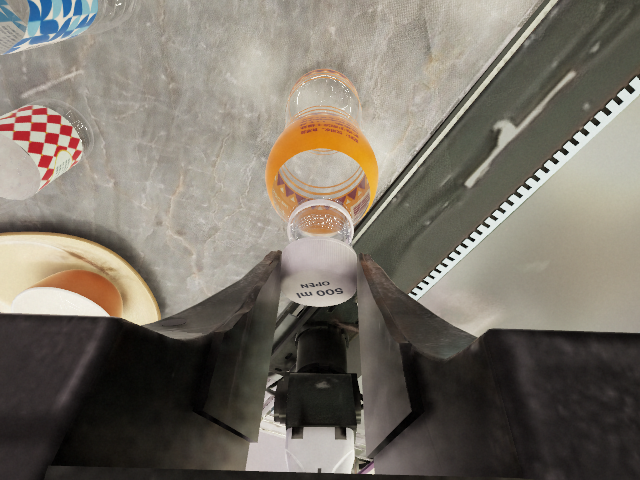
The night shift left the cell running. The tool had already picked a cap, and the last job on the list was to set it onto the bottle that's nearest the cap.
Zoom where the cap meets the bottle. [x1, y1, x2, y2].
[280, 170, 420, 310]
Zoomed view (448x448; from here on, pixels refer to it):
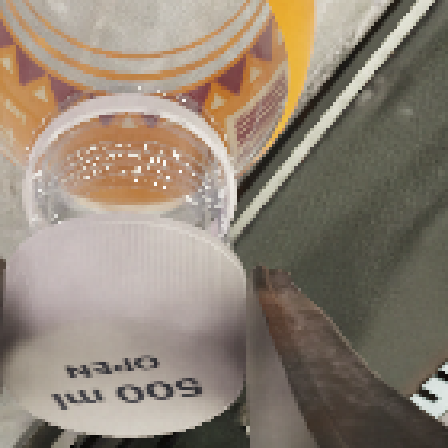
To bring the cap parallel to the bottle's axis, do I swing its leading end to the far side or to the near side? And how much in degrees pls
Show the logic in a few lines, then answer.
If it were straight, the cap would be seen about 38° from end-on
It's seen about 56° from end-on
Its rear end leans 56 - 38 = 18° to the far side, so its leading end points to the near side
=> Far side, 18°
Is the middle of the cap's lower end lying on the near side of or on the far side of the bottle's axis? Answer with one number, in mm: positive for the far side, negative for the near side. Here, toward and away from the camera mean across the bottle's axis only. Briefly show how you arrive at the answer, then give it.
Leading end at [125, 286], bottle at [125, 255]
Gap along the axis ≈ 6.6 mm
Pushed straight on, it lands at [126, 254]
Its miss has a component of 1.3 px to the near side
Scale that way ≈ 6.15 px/mm
Offset = 1.3 / 6.15 = 0.2 mm
=> -0.2
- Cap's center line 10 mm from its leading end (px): [123, 354]
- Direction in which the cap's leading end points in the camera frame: [0.02, -0.79, 0.61]
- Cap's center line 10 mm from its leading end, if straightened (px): [123, 338]
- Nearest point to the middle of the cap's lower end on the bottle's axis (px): [124, 287]
